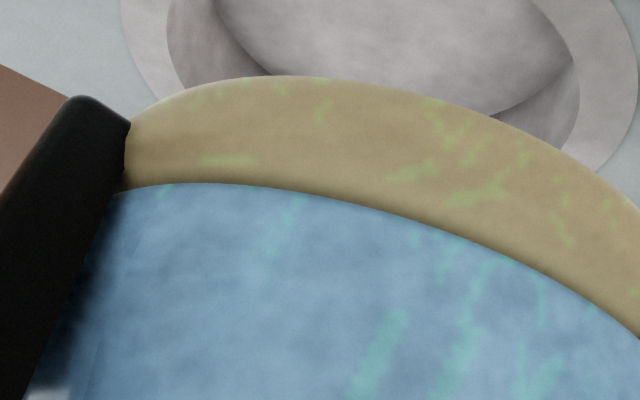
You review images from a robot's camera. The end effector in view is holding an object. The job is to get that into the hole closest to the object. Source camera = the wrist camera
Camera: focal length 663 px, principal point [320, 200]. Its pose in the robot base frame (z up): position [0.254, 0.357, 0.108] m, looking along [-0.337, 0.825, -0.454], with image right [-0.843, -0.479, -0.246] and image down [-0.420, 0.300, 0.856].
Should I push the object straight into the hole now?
Not yet. Tilt the object's tail end 3 degrees right and 5 degrees away from the camera, pivoting on its leading end. Shift the object 7.2 mm left and 17.8 mm away from the camera. Then push it straight in.
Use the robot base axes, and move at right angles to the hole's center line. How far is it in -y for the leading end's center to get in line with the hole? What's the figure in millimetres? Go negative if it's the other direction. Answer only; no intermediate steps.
-19.2
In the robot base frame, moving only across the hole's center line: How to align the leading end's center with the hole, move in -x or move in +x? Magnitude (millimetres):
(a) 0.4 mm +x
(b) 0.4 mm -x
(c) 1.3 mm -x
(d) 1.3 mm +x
c
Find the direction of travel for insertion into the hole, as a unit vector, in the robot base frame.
[0.00, 0.00, -1.00]
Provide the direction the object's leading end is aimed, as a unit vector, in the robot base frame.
[-0.09, 0.05, -0.99]
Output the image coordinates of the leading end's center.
[373, 269]
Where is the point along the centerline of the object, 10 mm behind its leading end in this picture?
[350, 350]
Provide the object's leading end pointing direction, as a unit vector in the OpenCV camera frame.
[0.29, -0.80, 0.53]
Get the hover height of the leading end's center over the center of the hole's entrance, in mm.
36.3 mm
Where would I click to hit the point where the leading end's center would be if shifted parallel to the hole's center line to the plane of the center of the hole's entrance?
[428, 33]
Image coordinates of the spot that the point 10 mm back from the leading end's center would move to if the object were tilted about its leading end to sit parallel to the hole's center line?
[354, 354]
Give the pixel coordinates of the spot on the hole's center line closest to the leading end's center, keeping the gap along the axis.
[305, 302]
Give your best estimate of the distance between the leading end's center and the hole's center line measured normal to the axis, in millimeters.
19.2 mm
